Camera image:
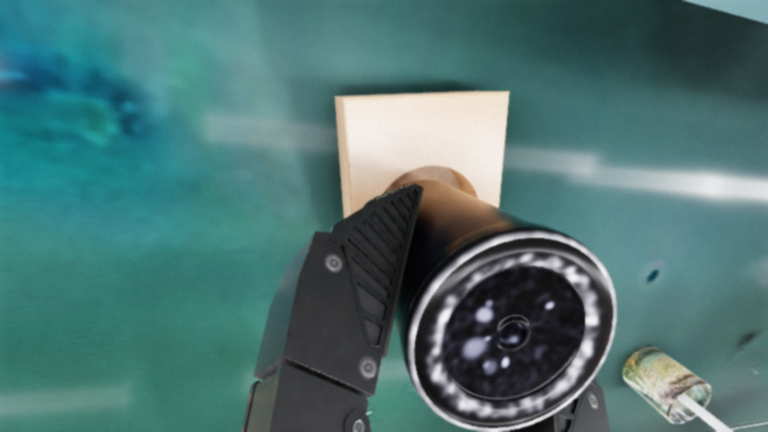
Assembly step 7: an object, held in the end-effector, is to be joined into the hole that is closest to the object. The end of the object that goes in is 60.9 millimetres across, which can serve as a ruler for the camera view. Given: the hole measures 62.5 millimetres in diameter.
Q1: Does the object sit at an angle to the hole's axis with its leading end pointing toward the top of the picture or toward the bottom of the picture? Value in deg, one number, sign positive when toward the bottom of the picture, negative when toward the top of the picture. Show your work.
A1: Leading end at [421, 234]
50 mm back along its center line: [454, 270]
If it were straight, that would be at [462, 280]
The difference has a component of 10.6 px toward the top of the picture
At about 2.14 px/mm, that's 10.6 / 2.14 = 5.0 mm
Its back end leans asin(5.0 / 50) = 6° that way, so its leading end points toward the bottom of the picture
Final answer: 6

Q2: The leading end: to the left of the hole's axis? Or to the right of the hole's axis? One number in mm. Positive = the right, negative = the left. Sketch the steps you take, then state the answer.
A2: Leading end at [421, 234], hole at [428, 221]
Gap along the axis ≈ 5.1 mm
Pushed straight in, it lands at [418, 231]
Its miss has a component of 9.4 px to the left
Scale that way ≈ 1.7 px/mm
Offset = 9.4 / 1.7 = 5.5 mm
Final answer: -5.5

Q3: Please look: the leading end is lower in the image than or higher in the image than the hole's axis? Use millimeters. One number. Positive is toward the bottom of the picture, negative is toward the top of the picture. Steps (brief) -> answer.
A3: Leading end at [421, 234], hole at [428, 221]
Gap along the axis ≈ 5.1 mm
Pushed straight in, it lands at [418, 231]
Its miss has a component of 9.3 px toward the bottom of the picture
Scale that way ≈ 1.67 px/mm
Offset = 9.3 / 1.67 = 5.6 mm
Final answer: 5.6
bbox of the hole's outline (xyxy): [373, 165, 479, 271]
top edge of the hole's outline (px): [430, 165]
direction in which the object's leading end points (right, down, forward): [-0.17, -0.24, 0.95]
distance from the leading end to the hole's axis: 7.8 mm
